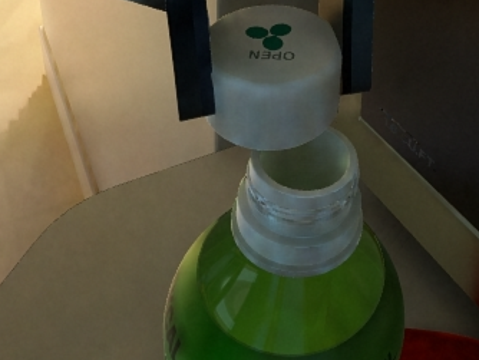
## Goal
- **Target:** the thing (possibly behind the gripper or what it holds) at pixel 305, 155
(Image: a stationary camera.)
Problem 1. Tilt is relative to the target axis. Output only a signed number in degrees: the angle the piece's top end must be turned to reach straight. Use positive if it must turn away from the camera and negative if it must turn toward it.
3

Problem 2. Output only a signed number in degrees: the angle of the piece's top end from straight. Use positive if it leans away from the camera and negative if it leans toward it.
-3

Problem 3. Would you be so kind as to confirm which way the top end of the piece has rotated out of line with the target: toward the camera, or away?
Toward

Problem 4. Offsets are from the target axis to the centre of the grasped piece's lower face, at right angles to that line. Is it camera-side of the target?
No.

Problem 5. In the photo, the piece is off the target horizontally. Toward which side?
The left side

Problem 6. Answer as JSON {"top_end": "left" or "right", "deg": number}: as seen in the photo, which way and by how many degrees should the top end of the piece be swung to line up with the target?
{"top_end": "right", "deg": 3}
